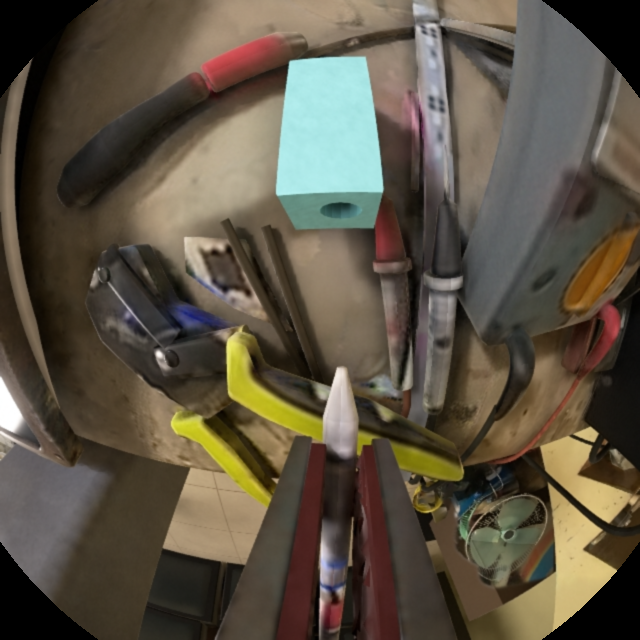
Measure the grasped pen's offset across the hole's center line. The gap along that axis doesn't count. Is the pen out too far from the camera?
No
